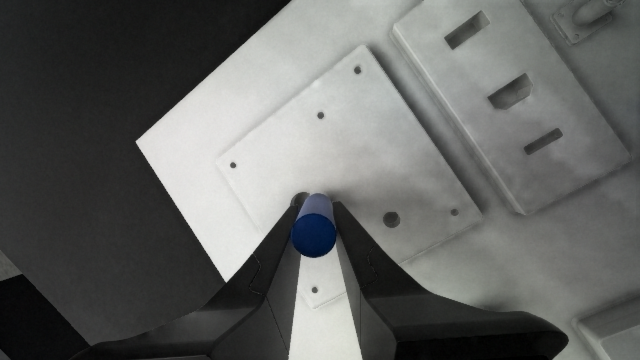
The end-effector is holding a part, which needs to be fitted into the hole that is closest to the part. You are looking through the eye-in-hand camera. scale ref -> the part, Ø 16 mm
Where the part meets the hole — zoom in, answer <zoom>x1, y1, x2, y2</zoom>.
<zoom>230, 160, 370, 300</zoom>
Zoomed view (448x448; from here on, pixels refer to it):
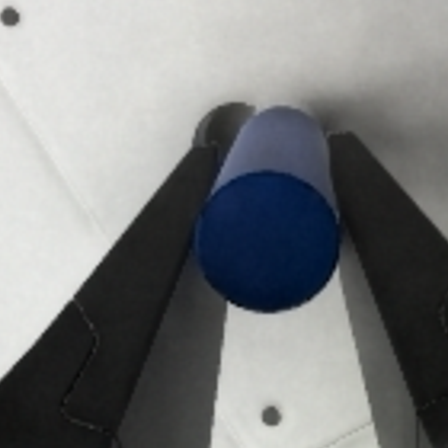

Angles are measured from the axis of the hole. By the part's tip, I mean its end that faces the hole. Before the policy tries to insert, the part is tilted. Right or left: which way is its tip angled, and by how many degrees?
Left, 9.7 degrees

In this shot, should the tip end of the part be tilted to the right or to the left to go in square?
It should be tilted to the right.
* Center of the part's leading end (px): (281, 151)
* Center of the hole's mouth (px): (238, 149)
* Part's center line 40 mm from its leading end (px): (270, 219)
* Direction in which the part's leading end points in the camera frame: [0.02, -0.09, 1.00]
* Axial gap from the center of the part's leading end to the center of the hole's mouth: 5 mm
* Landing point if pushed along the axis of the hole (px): (286, 146)
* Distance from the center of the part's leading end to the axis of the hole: 9 mm
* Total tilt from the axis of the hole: 9.7°
